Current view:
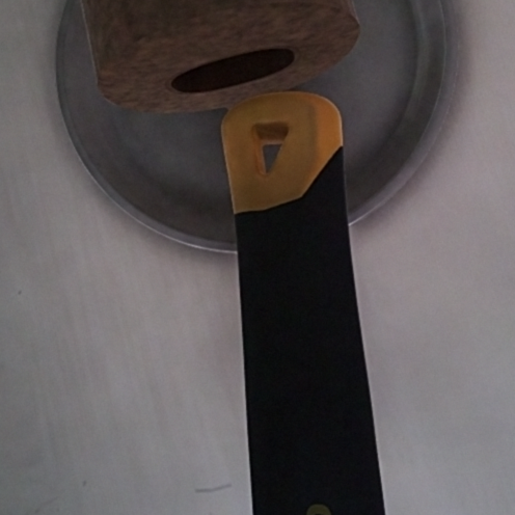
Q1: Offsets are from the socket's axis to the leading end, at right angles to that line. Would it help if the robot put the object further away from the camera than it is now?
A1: Yes
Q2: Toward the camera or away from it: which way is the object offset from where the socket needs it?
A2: Toward
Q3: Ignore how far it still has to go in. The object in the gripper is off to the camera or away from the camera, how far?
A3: To the camera, 3.5 mm.
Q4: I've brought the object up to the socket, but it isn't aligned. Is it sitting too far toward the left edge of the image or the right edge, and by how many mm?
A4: The right edge, 11.7 mm
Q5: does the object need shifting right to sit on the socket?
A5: no
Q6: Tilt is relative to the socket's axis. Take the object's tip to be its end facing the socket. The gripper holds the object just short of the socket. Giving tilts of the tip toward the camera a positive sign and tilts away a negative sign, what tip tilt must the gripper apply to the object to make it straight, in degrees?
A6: +8°
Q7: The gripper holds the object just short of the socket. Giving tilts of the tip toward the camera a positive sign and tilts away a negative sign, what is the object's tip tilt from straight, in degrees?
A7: -8°
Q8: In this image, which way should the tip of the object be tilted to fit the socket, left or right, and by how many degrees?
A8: Left, 9 degrees
